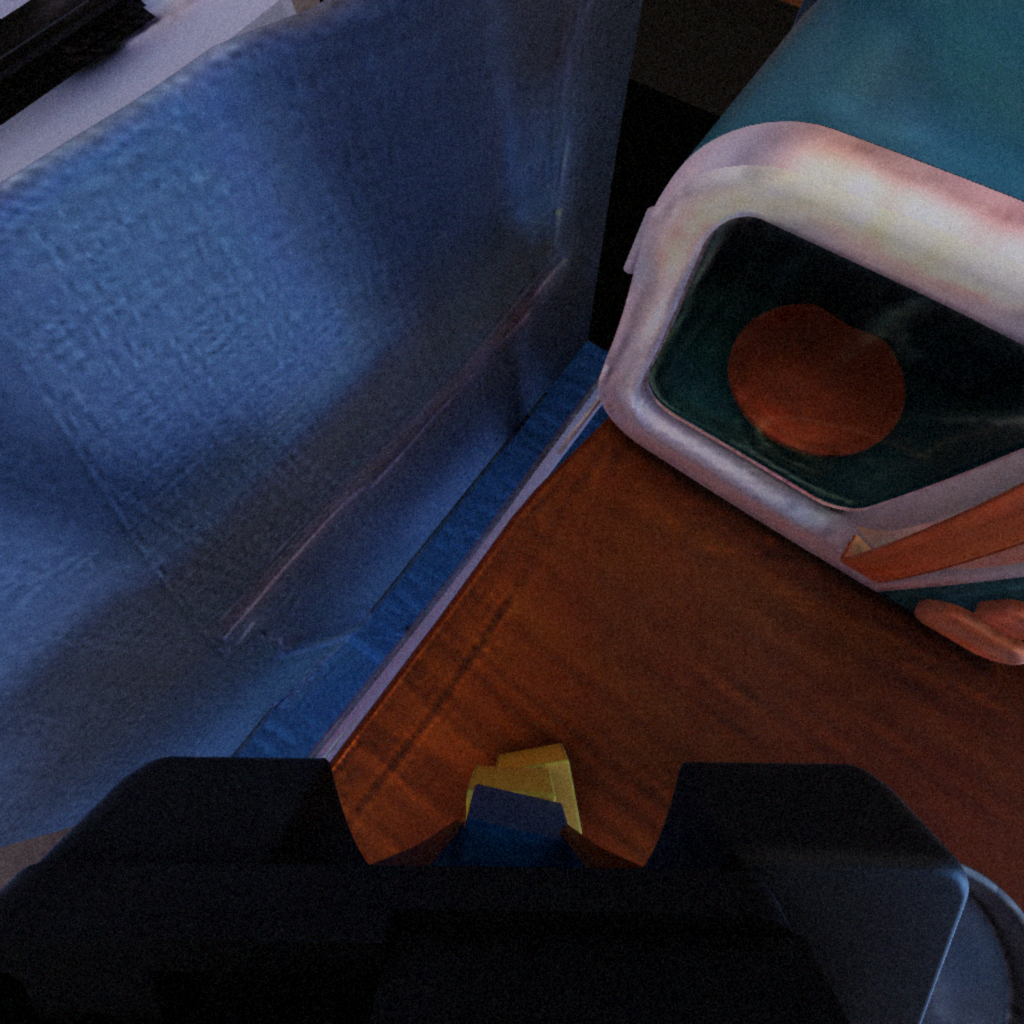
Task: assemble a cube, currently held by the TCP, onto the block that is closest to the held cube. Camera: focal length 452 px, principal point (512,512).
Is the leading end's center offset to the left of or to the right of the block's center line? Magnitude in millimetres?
Left, 0.4 mm
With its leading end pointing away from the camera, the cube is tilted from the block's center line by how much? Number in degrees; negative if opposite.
-0.7
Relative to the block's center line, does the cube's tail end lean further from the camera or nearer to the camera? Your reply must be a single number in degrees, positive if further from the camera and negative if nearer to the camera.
+0.7
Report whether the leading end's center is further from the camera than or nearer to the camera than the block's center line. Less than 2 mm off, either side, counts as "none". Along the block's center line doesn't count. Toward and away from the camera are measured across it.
none
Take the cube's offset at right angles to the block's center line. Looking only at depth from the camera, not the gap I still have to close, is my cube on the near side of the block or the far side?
It's on the near side.
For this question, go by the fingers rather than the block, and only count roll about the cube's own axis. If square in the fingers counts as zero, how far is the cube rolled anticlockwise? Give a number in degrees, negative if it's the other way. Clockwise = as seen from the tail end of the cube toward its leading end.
-11.1
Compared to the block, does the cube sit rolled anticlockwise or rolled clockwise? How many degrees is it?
Clockwise, 11.4°
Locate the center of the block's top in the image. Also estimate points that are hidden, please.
(510,846)
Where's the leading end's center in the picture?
(509,844)
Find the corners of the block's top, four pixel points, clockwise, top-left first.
(466,790), (555,791), (557,905), (462,904)
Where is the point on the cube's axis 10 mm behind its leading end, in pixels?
(509,860)
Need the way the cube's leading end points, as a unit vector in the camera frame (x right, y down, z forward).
[0.00, 0.25, 0.97]
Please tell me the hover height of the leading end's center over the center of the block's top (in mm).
0.6 mm
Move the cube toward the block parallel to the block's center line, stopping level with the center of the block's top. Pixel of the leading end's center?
(509,843)
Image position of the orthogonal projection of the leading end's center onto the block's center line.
(510,847)
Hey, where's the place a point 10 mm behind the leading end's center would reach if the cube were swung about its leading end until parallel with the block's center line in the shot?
(508,859)
